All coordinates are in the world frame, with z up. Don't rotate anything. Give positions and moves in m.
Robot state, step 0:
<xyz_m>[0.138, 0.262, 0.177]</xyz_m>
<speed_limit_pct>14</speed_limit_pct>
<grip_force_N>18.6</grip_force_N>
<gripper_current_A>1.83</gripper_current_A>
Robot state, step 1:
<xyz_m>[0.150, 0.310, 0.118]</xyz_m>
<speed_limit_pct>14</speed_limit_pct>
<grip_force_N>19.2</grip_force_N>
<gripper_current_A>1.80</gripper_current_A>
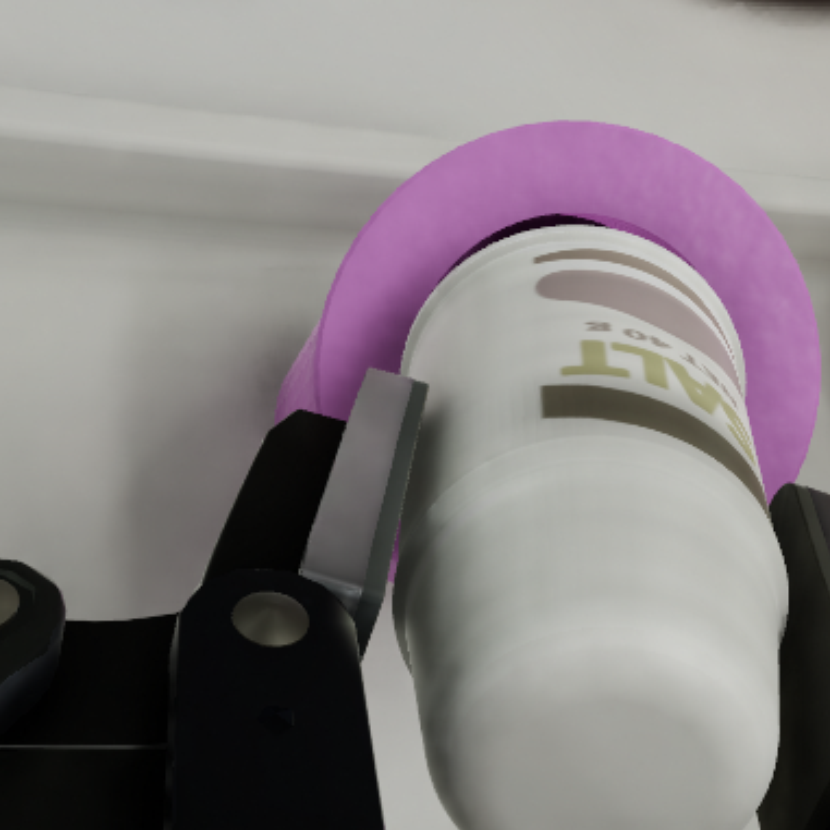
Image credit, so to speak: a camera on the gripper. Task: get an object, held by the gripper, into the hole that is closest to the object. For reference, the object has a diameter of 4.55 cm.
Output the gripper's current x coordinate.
0.150 m

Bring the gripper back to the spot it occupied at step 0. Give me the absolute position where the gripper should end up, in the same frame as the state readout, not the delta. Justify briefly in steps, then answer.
Now at [0.150, 0.310, 0.118]
Move by [-0.012, -0.048, 0.059]
x: 0.150 - 0.012 = 0.138
y: 0.310 - 0.048 = 0.262
z: 0.118 + 0.059 = 0.177
Answer: [0.138, 0.262, 0.177]
